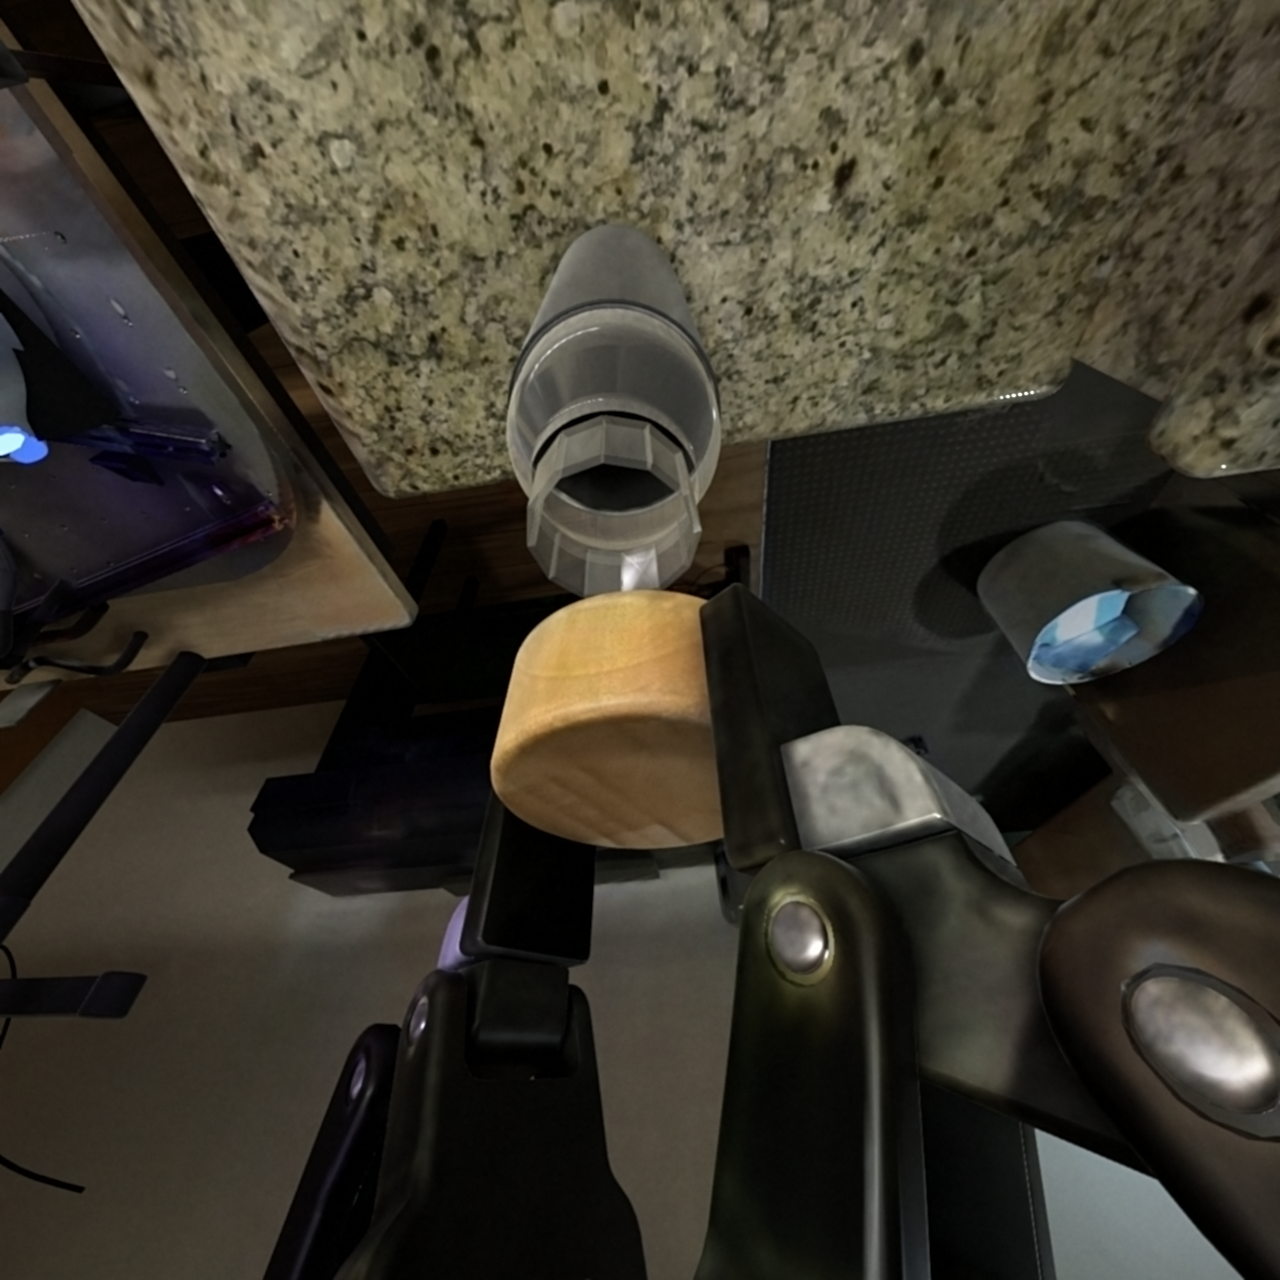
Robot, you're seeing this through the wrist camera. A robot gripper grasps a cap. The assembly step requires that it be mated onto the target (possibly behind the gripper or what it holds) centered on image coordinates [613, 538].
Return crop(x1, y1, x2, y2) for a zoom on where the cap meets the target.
crop(430, 360, 980, 910)
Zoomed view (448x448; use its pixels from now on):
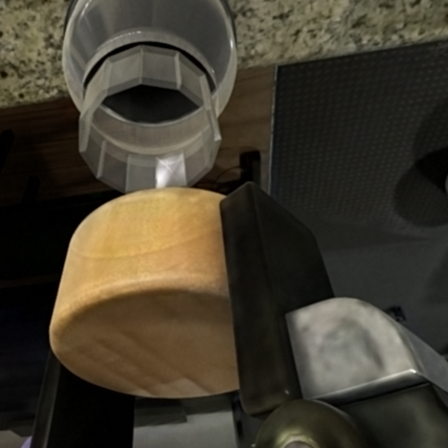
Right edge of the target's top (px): [219, 144]
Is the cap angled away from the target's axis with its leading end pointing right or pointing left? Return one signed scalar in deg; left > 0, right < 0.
-2
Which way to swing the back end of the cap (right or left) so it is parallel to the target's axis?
Right
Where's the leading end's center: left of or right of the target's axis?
Right
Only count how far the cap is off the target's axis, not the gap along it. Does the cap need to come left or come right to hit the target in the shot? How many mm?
Left, 6.0 mm
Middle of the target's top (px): [149, 145]
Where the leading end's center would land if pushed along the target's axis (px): [168, 159]
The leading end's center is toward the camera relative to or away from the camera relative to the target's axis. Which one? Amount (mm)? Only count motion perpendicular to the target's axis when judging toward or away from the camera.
Away, 5.3 mm
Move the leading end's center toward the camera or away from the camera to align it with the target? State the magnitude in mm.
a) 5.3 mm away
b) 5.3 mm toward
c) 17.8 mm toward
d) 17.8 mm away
b
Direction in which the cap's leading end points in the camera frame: [0.00, -0.72, 0.69]
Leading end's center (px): [173, 264]
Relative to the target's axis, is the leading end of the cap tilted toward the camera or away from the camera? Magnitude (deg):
Away, 1 degree
